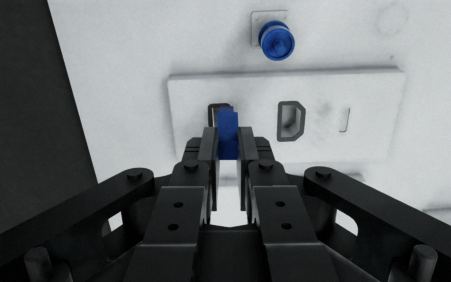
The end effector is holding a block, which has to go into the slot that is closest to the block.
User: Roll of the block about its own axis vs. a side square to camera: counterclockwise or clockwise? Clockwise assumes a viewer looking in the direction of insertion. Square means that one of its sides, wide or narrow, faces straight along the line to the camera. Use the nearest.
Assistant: Clockwise

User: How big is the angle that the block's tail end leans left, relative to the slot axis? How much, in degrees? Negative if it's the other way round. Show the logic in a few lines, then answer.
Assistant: Leading end at (226, 122)
20 mm back along its center line: (227, 142)
If it were straight, that would be at (227, 142)
The difference has a component of 0.6 px right
At about 2.21 px/mm, that's 0.6 / 2.21 = 0.3 mm
Its tail end leans asin(0.3 / 20) = 1° that way, so its leading end points left
=> -1

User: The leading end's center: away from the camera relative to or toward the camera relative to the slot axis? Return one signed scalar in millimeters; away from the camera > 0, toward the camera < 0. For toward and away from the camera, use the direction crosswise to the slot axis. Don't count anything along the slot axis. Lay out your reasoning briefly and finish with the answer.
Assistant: Leading end at (226, 122), slot at (220, 124)
Gap along the axis ≈ 5.5 mm
Pushed straight in, it lands at (226, 117)
Its miss has a component of 7.0 px toward the camera
Scale that way ≈ 1.72 px/mm
Offset = 7.0 / 1.72 = 4.1 mm
=> -4.1

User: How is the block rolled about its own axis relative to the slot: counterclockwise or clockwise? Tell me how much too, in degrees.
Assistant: 2 degrees clockwise

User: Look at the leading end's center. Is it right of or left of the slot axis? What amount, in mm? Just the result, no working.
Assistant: 3.4 mm right

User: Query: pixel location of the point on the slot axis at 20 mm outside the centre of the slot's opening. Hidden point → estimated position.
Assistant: (219, 144)
